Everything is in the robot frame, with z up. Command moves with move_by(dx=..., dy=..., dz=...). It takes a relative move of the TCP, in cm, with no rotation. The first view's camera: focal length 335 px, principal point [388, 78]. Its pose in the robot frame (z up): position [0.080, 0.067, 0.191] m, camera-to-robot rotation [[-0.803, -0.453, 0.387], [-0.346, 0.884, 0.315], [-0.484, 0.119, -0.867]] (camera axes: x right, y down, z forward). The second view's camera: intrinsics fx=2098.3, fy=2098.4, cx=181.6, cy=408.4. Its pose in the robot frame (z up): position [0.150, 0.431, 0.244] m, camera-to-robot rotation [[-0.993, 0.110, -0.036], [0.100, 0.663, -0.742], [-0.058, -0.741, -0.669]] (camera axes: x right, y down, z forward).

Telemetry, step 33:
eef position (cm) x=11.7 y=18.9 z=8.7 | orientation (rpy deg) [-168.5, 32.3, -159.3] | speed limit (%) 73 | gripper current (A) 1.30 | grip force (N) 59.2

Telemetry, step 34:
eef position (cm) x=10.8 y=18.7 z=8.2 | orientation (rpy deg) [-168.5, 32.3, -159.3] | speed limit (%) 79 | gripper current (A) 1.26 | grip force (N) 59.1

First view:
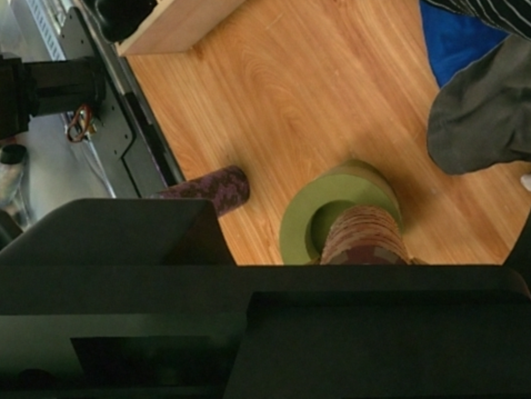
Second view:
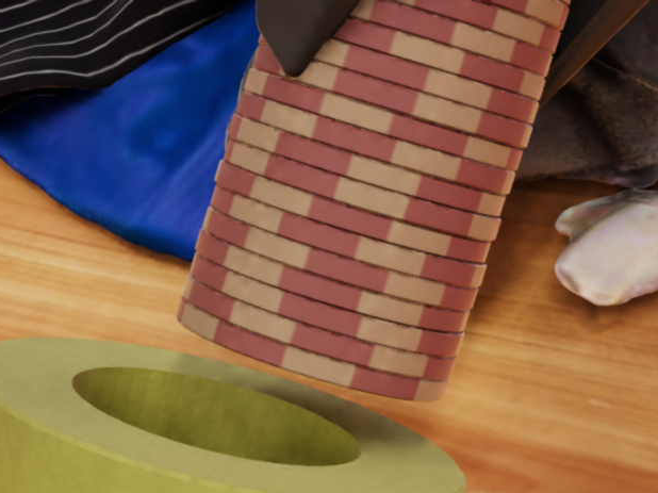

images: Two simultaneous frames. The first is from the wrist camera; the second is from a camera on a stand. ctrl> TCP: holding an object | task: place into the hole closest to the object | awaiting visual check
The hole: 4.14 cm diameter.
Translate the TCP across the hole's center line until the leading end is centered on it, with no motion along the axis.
move_by(dx=1.1, dy=0.5, dz=0.7)

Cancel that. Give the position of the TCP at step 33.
x=11.7 y=18.9 z=8.7

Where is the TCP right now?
x=10.8 y=18.7 z=8.2
